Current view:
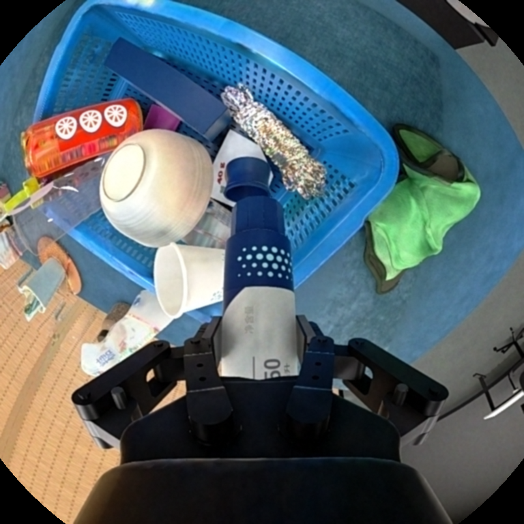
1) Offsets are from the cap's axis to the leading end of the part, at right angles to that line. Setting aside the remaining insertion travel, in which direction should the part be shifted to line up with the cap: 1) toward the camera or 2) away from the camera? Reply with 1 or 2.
2
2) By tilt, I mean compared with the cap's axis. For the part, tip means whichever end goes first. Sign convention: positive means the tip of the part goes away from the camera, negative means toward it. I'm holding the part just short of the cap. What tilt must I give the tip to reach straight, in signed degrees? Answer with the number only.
-14
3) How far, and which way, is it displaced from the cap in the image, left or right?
10.3 mm right
